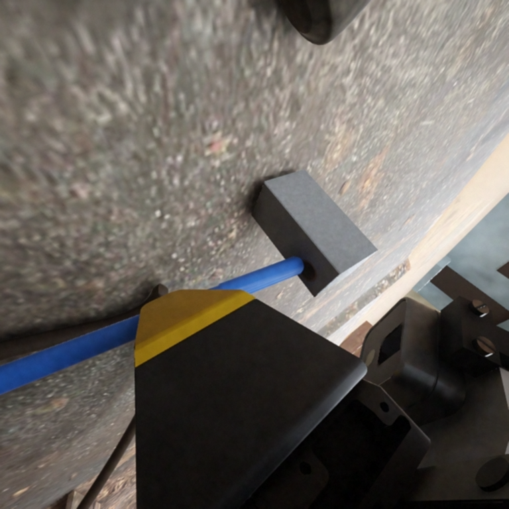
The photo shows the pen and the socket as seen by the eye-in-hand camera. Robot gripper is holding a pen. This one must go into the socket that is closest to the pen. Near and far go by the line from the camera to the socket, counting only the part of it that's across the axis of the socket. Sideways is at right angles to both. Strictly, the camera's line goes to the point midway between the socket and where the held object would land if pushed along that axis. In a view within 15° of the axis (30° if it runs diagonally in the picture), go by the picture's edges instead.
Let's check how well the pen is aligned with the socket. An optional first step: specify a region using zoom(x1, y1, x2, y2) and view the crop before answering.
zoom(240, 220, 340, 320)
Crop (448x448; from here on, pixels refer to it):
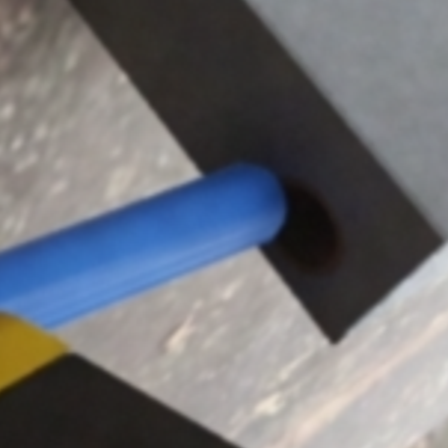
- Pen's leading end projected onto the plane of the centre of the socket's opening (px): [273, 192]
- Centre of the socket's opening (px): [302, 226]

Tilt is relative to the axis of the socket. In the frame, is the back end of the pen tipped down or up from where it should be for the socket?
up
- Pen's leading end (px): [265, 197]
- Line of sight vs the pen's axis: 55°
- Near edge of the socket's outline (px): [328, 213]
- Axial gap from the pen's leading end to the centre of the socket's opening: 1.3 mm
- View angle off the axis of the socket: 52°
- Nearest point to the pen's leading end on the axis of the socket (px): [294, 231]
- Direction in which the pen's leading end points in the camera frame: [0.85, -0.28, 0.45]

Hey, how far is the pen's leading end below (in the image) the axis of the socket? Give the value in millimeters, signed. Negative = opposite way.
-4.8
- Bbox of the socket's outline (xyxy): [268, 185, 337, 268]
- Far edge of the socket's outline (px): [277, 239]

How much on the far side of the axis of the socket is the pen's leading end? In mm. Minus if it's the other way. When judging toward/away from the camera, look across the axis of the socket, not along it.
1.4

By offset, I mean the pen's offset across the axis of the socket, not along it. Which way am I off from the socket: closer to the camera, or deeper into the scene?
Deeper into the scene.
